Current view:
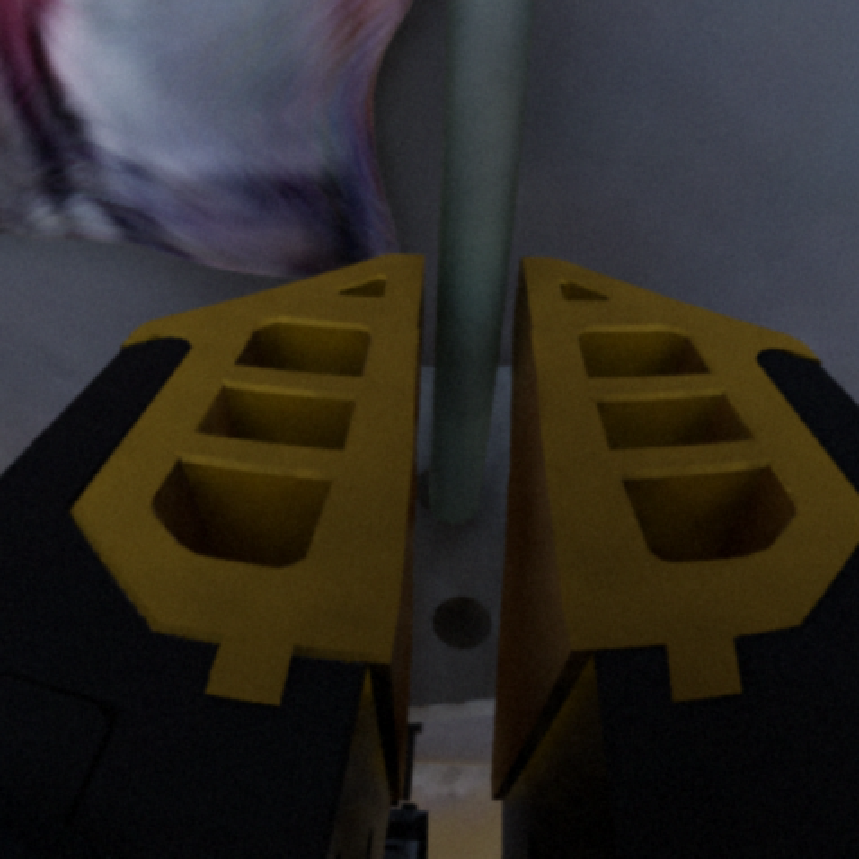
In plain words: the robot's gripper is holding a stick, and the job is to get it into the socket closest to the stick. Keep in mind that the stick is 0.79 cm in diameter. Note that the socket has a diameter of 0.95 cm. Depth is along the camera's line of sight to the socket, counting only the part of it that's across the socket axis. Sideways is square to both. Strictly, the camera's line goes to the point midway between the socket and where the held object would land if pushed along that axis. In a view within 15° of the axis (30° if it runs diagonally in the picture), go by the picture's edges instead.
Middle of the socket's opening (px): [440, 490]
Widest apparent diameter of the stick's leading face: 50 px
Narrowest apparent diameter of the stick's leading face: 40 px
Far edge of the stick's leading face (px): [466, 485]
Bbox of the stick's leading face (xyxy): [429, 482, 479, 523]
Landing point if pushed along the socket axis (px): [439, 520]
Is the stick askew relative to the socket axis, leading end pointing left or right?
Right
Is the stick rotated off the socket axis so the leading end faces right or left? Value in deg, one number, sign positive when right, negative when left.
14
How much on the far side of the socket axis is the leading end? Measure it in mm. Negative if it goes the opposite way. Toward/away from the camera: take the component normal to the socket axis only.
-5
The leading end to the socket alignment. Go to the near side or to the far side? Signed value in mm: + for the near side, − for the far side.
-5
